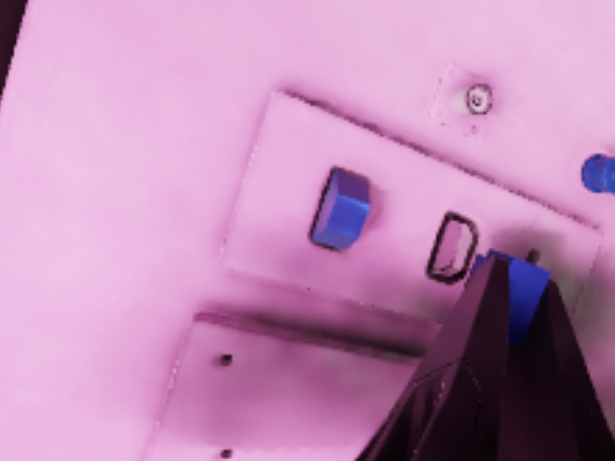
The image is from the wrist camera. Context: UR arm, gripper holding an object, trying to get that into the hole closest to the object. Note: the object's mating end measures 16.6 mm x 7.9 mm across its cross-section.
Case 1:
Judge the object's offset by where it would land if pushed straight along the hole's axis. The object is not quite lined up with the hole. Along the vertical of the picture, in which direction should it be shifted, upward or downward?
Upward
